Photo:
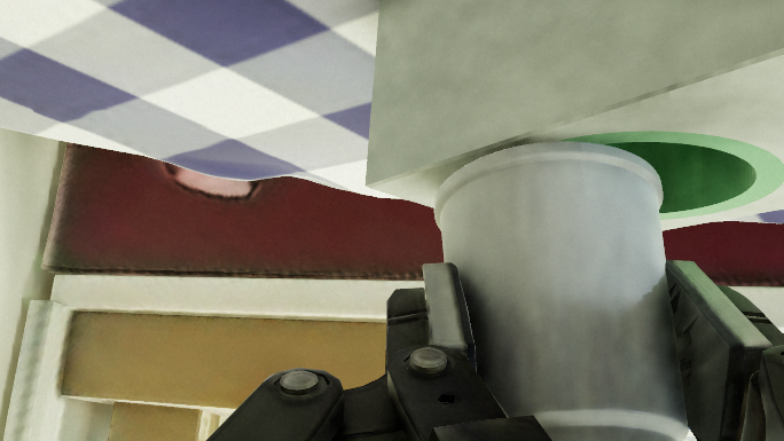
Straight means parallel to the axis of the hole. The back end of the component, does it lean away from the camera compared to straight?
No

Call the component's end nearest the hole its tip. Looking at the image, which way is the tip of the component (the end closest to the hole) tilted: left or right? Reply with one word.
left

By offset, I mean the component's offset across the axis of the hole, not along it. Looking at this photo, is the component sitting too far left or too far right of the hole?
It's sitting too far left.

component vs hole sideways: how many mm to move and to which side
17.2 mm, right
